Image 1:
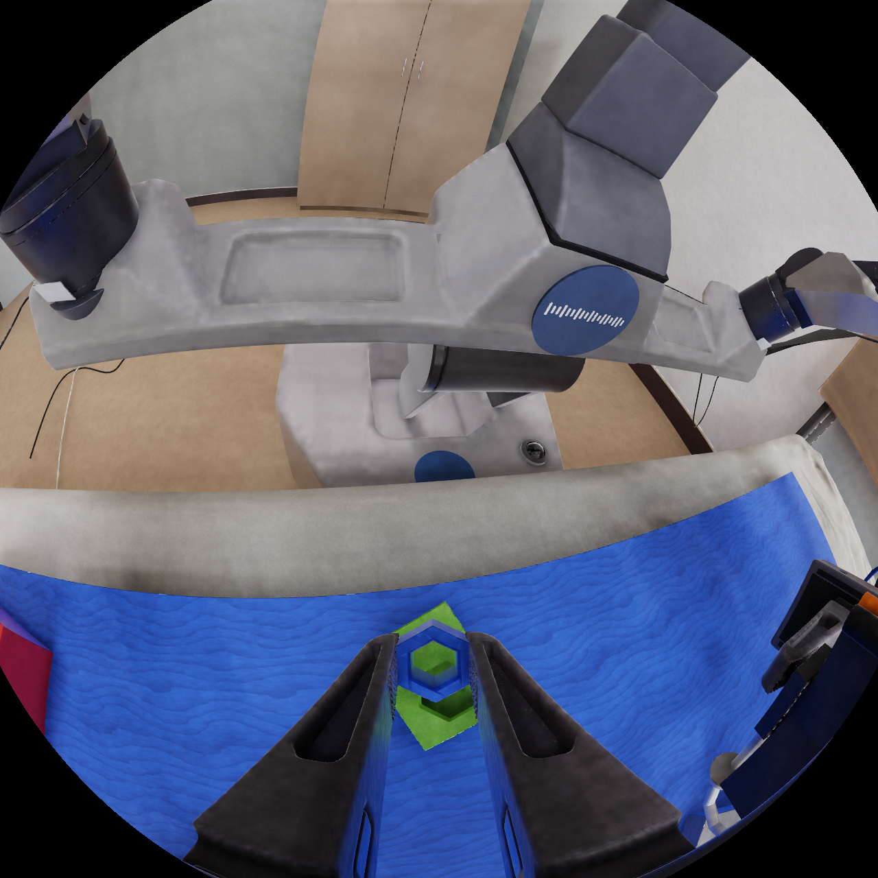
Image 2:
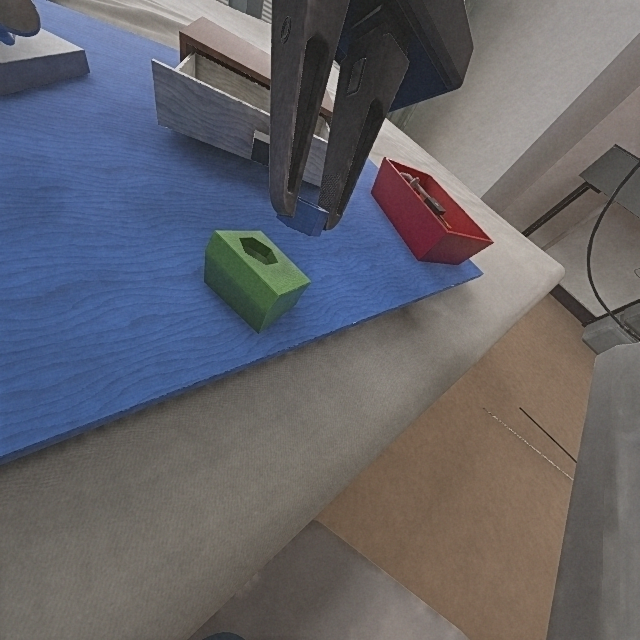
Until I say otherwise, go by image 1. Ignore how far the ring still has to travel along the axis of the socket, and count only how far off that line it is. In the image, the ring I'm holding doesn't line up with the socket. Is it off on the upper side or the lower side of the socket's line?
upper
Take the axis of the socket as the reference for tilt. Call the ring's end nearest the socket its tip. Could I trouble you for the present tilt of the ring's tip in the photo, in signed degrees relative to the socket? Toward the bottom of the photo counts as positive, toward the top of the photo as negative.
-14°
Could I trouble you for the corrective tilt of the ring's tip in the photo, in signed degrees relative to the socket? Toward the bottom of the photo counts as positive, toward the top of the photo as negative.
+14°
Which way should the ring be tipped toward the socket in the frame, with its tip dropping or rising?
dropping
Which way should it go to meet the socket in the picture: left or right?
Right
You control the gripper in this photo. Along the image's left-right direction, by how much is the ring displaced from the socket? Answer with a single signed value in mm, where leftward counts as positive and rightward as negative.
+1.9 mm
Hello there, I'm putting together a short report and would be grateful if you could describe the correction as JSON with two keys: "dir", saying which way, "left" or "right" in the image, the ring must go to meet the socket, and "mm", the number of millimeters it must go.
{"dir": "right", "mm": 1.9}
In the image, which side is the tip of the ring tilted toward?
Left
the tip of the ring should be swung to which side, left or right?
right
